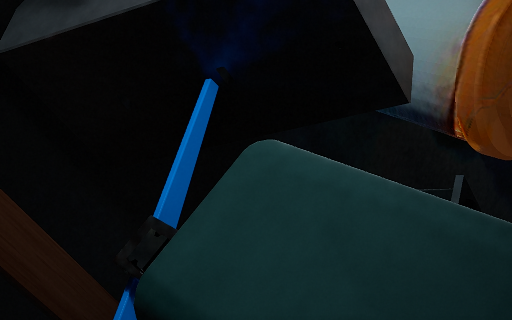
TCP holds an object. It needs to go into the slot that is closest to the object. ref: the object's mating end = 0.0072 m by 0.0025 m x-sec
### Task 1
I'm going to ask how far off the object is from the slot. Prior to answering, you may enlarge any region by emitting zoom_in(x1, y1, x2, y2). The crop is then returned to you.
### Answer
zoom_in(160, 40, 260, 140)
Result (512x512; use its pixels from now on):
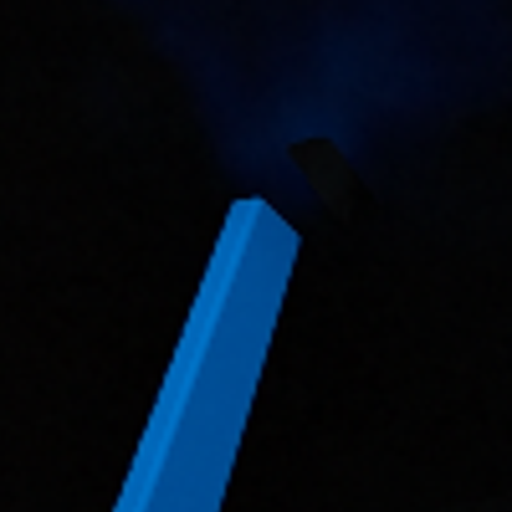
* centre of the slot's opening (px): (334, 180)
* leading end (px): (269, 214)
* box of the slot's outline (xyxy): [282, 133, 386, 225]
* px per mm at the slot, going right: 14.5
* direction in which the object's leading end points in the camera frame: [0.23, -0.80, 0.55]
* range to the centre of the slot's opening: 29.7 cm
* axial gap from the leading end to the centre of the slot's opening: 0.0016 m
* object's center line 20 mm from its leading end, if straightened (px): (211, 430)
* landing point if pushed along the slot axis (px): (273, 197)
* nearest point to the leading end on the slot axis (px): (330, 196)
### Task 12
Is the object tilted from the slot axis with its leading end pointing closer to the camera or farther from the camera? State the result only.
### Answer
closer
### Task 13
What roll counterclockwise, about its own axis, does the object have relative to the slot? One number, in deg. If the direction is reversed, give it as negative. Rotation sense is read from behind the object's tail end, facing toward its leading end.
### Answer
-3
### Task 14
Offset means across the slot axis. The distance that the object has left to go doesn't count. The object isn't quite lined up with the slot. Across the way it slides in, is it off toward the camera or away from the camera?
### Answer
away
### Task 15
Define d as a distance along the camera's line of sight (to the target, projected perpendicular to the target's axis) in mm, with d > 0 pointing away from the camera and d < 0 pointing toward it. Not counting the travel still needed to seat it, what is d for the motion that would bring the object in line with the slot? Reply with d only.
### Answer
-3.4
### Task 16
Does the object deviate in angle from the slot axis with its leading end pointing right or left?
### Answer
right
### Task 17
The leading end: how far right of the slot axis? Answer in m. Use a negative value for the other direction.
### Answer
-0.0038
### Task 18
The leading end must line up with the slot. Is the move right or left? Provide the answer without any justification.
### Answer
right
